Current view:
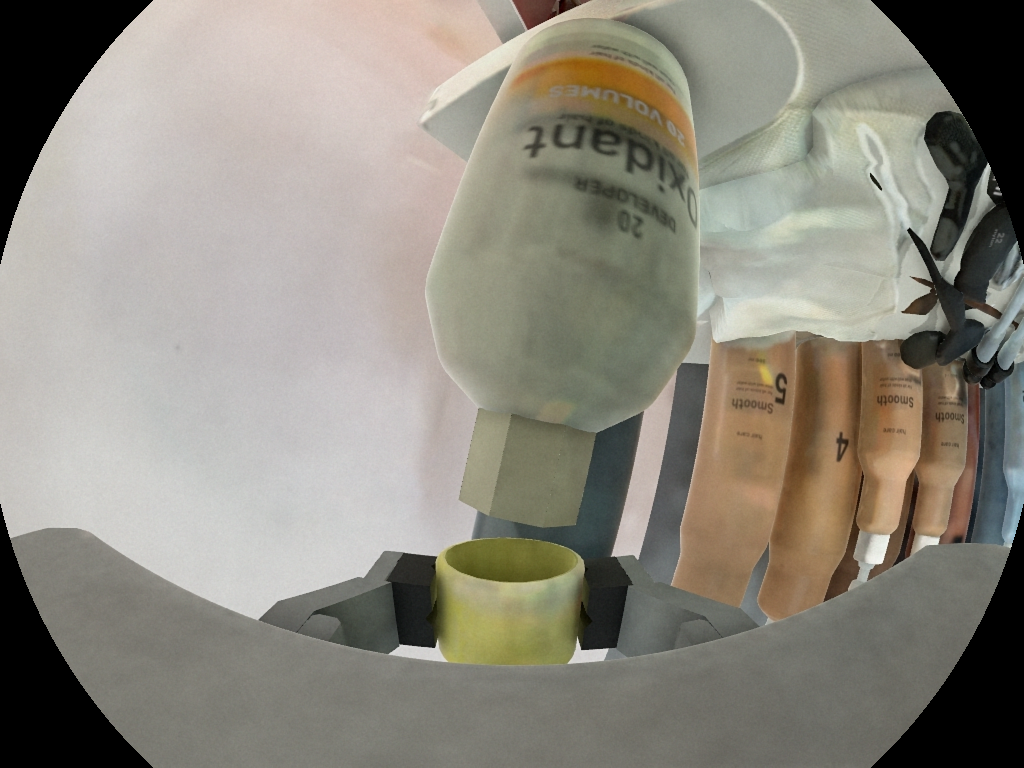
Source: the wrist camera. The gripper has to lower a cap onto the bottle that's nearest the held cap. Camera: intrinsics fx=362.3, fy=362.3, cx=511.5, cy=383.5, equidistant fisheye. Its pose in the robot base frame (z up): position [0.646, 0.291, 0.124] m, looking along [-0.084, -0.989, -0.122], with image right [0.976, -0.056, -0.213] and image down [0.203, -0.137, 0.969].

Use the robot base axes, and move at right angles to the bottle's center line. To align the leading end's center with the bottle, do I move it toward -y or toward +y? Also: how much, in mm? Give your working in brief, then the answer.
Move to the right ≈ -0.9 mm, along [1.00, 0.01, 0.00]
Move away from the viewer ≈ 3.6 mm, along [0.01, -1.00, 0.00]
y: -0.9 × 0.01 + 3.6 × -1.0 = -3.6 mm
Answer: 3.6 mm -y
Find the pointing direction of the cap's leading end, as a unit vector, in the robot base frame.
[-0.18, 0.00, -0.98]
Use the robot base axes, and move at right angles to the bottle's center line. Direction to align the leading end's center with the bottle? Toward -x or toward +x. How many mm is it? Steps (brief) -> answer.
Move to the right ≈ -0.9 mm, along [1.00, 0.01, 0.00]
Move away from the viewer ≈ 3.6 mm, along [0.01, -1.00, 0.00]
x: -0.9 × 1.0 + 3.6 × 0.01 = -0.9 mm
Answer: 0.9 mm -x
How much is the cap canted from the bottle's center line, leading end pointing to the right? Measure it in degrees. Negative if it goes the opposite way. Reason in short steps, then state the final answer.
Leading end at (510, 556)
20 mm back along its center line: (507, 629)
If it were straight, that would be at (492, 627)
The difference has a component of 15.1 px to the right
At about 4.14 px/mm, that's 15.1 / 4.14 = 3.6 mm
Its back end leans asin(3.6 / 20) = 10° that way, so its leading end points to the left
Answer: -10
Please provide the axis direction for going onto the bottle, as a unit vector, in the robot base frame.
[0.00, 0.00, -1.00]
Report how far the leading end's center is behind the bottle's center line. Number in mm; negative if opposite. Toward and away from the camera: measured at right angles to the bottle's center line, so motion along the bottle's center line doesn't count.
-3.6
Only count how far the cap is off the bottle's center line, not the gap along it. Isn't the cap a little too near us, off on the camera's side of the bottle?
Yes
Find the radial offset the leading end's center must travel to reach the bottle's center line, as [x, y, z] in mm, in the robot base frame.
[-0.8, -3.6, 0.0]
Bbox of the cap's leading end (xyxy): [435, 536, 584, 586]
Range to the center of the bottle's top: 8.6 cm
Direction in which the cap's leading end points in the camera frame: [0.03, -0.99, 0.13]
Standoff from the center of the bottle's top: 10.9 mm
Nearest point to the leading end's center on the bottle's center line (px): (507, 551)
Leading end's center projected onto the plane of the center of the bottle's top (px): (520, 512)
